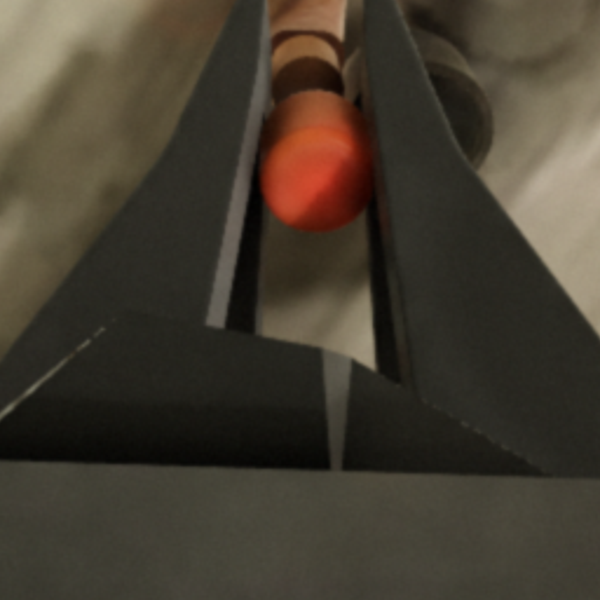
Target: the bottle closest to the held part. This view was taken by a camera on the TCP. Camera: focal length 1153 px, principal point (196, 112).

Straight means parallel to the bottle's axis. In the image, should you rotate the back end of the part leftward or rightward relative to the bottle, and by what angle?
Rightward, 2.9°
